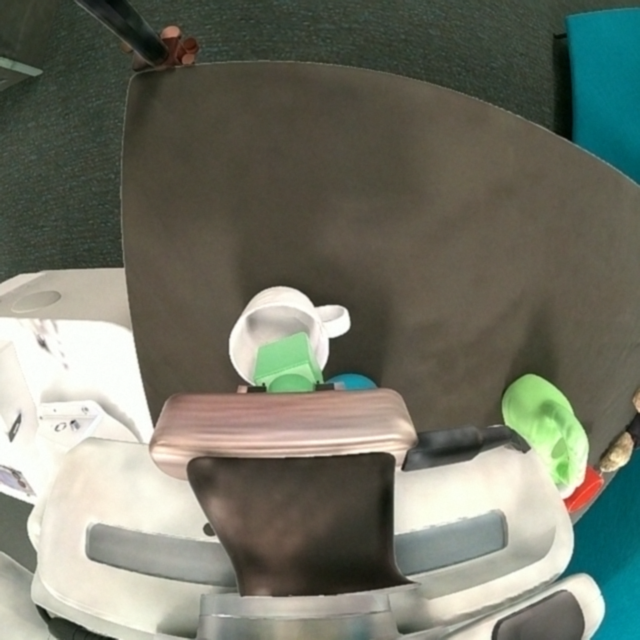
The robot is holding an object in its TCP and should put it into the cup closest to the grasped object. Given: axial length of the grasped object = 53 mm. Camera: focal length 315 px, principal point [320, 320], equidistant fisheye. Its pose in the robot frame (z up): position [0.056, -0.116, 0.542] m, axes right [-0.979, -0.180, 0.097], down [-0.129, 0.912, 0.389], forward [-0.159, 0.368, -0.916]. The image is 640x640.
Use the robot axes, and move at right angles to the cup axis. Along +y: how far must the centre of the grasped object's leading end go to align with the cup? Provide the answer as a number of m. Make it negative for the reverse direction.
-0.0051
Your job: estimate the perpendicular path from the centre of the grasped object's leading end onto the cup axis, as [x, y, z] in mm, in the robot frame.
[7.4, -5.1, 0.0]
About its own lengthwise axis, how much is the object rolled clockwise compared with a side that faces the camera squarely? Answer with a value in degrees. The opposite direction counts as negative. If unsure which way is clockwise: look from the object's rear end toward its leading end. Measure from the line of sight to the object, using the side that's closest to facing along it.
-19
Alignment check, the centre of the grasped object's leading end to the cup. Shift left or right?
Left
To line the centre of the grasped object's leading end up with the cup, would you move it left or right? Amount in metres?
0.0066 m left
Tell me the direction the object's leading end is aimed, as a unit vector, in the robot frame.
[0.00, -0.01, -1.00]
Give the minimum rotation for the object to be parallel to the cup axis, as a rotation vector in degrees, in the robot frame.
[0, 0, 0]
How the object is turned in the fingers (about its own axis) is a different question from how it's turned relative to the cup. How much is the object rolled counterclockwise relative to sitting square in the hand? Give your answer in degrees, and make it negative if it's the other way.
+18
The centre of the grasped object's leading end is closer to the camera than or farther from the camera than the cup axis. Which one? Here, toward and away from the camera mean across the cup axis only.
Farther
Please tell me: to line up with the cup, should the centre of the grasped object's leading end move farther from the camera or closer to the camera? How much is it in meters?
0.0060 m closer
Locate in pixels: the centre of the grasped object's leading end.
[290, 359]
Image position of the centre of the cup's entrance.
[279, 350]
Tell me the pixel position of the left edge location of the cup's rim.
[231, 349]
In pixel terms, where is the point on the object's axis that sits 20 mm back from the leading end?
[290, 377]
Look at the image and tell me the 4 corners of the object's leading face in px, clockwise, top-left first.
[256, 347], [305, 330], [321, 371], [276, 386]
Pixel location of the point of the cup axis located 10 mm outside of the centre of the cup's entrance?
[279, 358]
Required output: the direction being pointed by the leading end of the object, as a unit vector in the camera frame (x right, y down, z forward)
[-0.10, -0.40, 0.91]
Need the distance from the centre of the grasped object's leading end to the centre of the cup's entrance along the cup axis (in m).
0.0008
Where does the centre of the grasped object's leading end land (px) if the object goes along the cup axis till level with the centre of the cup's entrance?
[290, 359]
